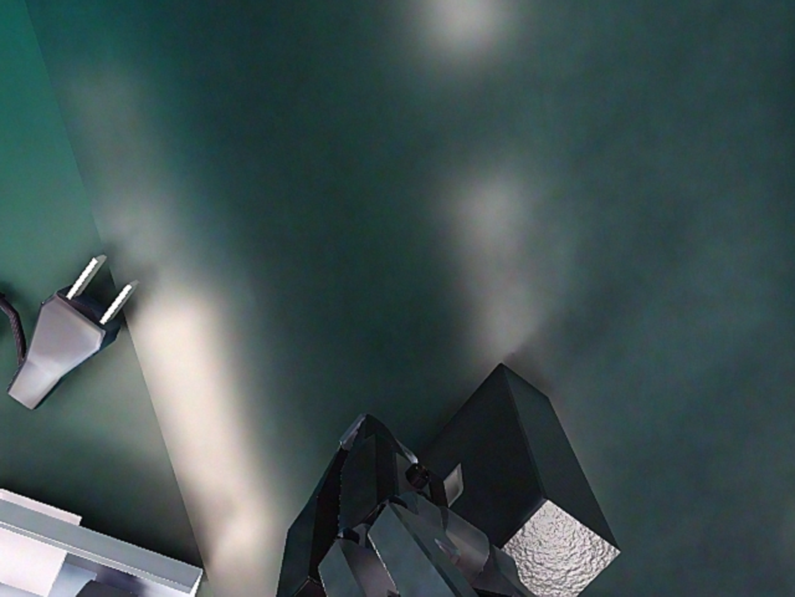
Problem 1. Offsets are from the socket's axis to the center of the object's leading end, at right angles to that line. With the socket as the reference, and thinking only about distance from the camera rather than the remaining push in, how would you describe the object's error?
Closer to the camera than the target

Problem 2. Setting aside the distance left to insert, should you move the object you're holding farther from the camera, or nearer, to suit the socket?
Farther

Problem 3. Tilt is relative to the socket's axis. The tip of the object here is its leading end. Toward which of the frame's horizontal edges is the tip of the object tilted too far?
Toward the bottom edge
